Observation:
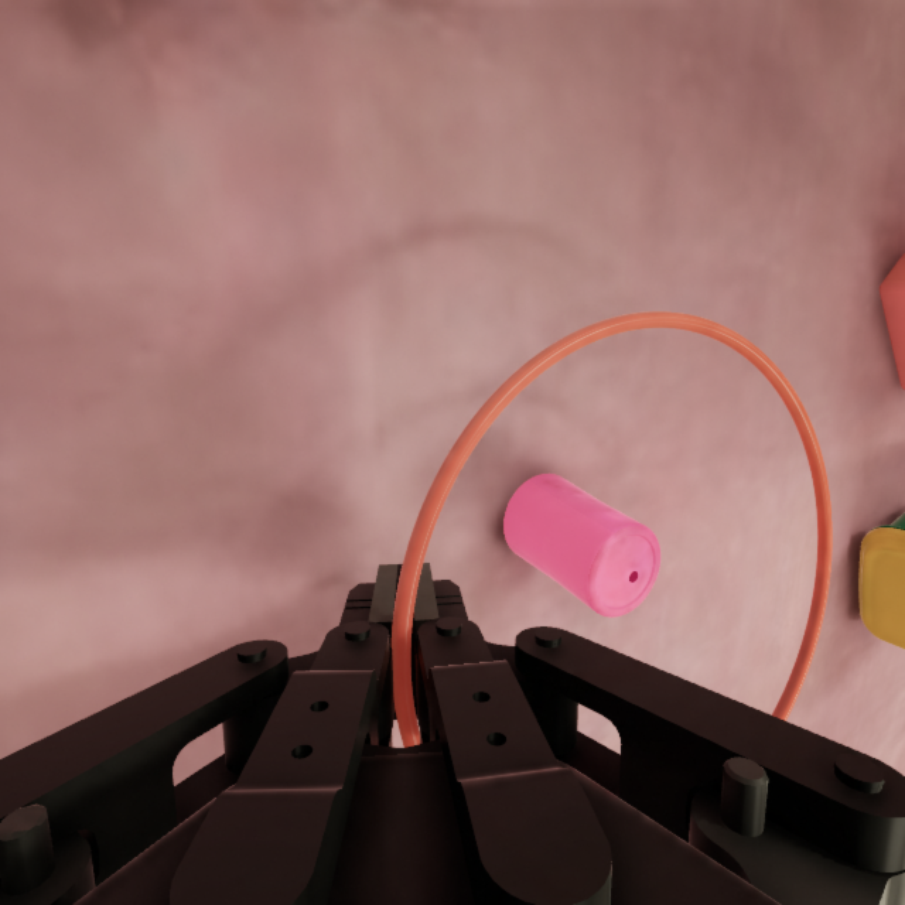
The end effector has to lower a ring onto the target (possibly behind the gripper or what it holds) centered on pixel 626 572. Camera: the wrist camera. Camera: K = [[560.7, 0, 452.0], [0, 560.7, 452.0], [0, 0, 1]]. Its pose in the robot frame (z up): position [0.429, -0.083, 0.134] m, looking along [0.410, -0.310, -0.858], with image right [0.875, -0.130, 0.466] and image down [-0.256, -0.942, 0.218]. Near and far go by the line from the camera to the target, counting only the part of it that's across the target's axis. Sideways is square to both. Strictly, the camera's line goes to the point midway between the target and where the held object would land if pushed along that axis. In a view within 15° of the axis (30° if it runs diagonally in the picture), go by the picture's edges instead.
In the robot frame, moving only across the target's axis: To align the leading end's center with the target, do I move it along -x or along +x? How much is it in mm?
1.8 mm +x

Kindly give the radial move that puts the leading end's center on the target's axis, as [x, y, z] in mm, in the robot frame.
[1.8, 1.8, 0.0]

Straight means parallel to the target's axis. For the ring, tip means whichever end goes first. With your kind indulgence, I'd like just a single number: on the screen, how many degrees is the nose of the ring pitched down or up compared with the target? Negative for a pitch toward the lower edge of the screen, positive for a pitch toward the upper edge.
-6°

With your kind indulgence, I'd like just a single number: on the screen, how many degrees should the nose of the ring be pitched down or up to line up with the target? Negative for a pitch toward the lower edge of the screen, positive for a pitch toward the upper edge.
+6°

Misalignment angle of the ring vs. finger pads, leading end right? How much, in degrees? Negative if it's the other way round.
-22

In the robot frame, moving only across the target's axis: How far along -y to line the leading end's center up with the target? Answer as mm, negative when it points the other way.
-1.8

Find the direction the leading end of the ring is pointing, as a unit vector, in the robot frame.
[0.00, -0.13, -0.99]

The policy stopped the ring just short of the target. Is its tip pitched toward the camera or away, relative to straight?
Its tip is pitched away from the camera.

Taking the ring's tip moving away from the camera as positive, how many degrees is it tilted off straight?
5°

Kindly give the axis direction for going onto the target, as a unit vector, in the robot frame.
[0.00, 0.00, -1.00]

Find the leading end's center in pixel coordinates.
[652, 597]

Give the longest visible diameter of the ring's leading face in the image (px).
577

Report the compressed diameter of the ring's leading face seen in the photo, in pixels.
409

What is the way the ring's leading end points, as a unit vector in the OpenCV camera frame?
[-0.45, -0.09, 0.89]

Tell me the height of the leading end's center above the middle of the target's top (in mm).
11.2

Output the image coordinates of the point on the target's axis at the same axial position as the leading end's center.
[657, 589]

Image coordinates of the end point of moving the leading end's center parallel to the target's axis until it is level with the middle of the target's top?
[621, 580]
